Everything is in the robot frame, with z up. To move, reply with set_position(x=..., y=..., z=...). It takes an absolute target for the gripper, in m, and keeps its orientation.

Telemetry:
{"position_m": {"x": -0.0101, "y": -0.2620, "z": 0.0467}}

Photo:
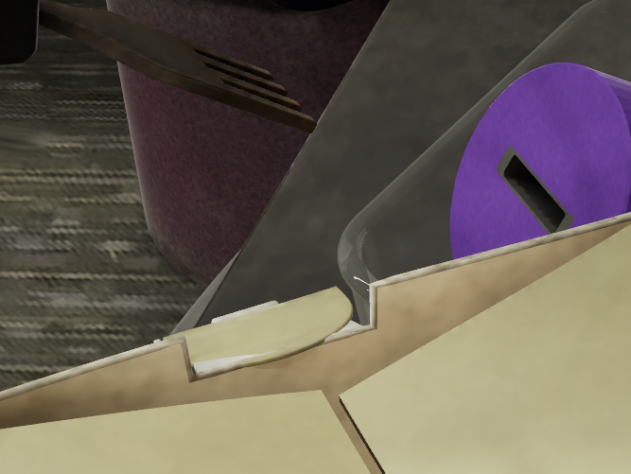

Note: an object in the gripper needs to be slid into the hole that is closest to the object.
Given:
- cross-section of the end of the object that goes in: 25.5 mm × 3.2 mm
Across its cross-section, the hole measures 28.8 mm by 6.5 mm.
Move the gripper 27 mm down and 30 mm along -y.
set_position(x=-0.0101, y=-0.2920, z=0.0197)
